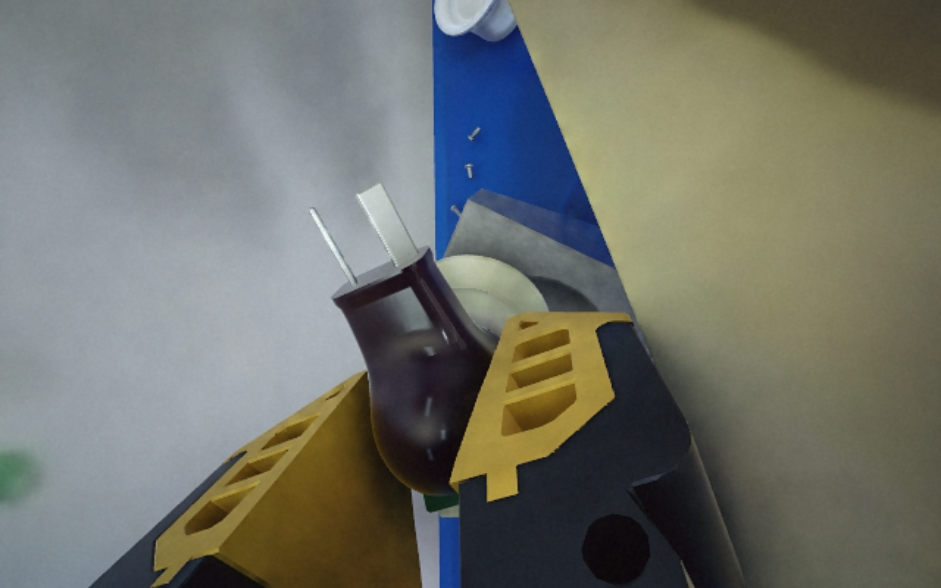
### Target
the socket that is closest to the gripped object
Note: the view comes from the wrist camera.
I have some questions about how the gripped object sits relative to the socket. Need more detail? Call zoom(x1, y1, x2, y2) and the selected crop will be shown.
zoom(230, 130, 630, 530)
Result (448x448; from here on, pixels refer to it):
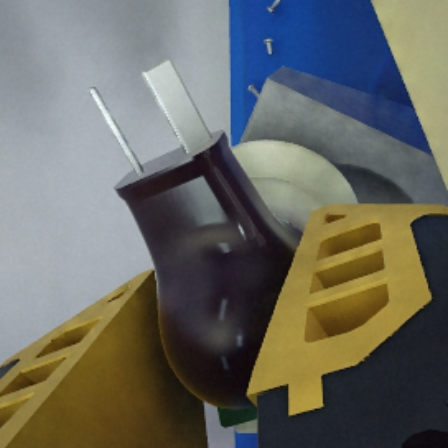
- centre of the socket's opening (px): [336, 248]
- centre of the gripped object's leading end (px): [270, 224]
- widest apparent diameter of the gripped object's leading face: 181 px
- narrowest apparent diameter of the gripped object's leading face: 160 px
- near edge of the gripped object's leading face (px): [296, 143]
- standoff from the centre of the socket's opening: 4.4 mm
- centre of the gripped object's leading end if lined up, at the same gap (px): [335, 255]
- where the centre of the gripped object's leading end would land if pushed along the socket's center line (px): [273, 218]
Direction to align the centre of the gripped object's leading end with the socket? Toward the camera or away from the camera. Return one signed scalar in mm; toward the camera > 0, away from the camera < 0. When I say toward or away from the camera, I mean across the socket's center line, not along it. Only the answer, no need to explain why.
-2.4
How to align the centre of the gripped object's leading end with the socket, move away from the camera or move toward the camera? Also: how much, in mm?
away, 2.4 mm
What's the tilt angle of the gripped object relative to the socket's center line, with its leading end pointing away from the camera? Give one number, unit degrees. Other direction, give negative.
-1
